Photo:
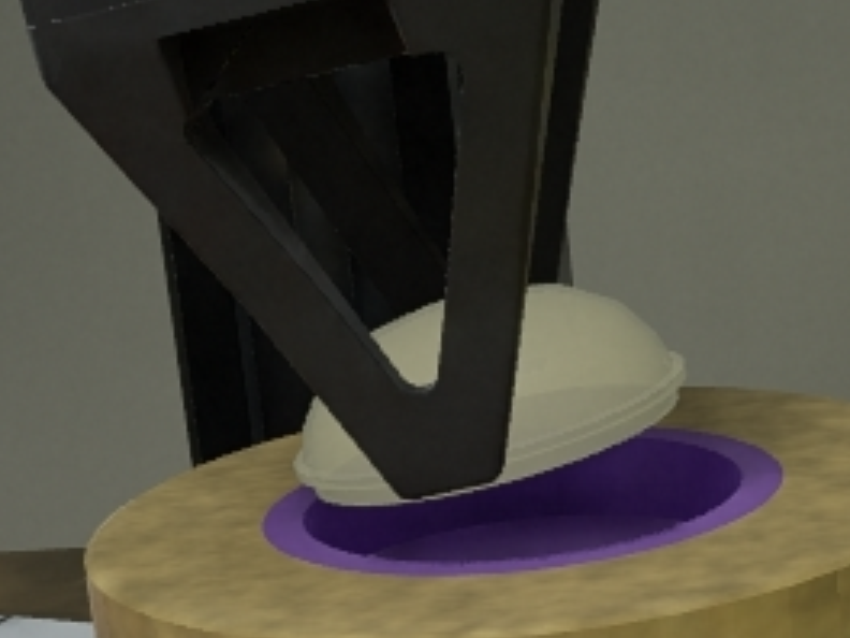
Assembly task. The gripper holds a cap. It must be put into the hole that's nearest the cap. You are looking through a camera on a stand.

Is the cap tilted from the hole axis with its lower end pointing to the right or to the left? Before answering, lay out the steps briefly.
Lower end at [496, 440]
10 mm back along its center line: [478, 375]
If it were straight, that would be at [488, 373]
The difference has a component of 10.6 px to the left
At about 6.97 px/mm, that's 10.6 / 6.97 = 1.5 mm
Its tail end leans asin(1.5 / 10) = 9° that way, so its lower end points to the right
Final answer: right

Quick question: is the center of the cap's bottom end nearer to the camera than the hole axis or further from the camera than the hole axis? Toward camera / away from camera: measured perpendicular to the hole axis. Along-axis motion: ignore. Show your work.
Lower end at [496, 440], hole at [521, 495]
Gap along the axis ≈ 7.4 mm
Pushed straight in, it lands at [501, 489]
Its miss has a component of 7.2 px further from the camera
Scale that way ≈ 1.84 px/mm
Offset = 7.2 / 1.84 = 3.9 mm
Final answer: further

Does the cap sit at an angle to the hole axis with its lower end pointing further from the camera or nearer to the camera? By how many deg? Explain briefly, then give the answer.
If it were straight, the cap would be seen about 76° from end-on
It's seen about 78° from end-on
Its tail end leans 78 - 76 = 2° further from the camera, so its lower end points nearer to the camera
Final answer: 2° nearer

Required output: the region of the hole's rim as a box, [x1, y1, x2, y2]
[302, 436, 741, 562]
